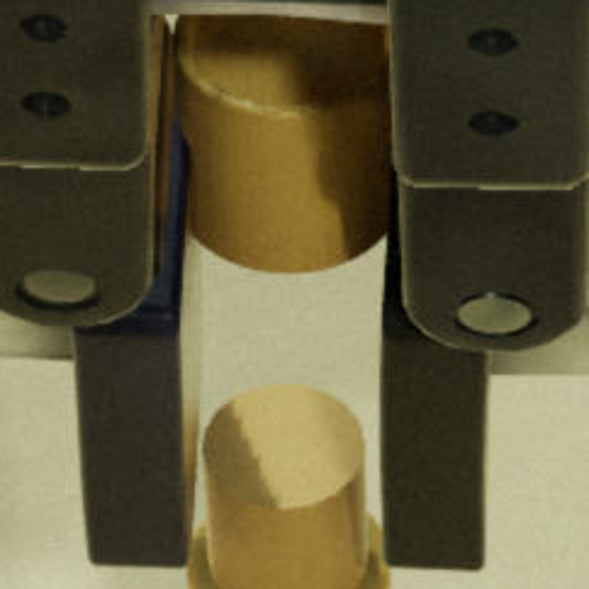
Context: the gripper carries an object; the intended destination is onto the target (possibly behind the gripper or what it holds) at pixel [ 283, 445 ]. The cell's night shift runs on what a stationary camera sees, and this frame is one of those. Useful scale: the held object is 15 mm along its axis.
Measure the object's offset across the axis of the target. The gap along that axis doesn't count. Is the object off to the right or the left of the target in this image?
The right
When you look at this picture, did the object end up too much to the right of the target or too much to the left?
right
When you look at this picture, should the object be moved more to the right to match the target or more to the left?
left
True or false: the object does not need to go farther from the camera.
False
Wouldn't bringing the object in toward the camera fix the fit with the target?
No
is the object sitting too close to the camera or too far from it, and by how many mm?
too close to the camera, 1.8 mm
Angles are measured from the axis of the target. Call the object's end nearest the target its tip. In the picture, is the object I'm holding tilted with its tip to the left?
Yes
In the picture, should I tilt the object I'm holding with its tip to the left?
No
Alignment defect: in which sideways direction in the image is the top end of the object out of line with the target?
Right
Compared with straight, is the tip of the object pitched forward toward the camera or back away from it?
The tip is pitched forward toward the camera.
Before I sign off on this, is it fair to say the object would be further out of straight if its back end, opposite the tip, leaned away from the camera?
Yes
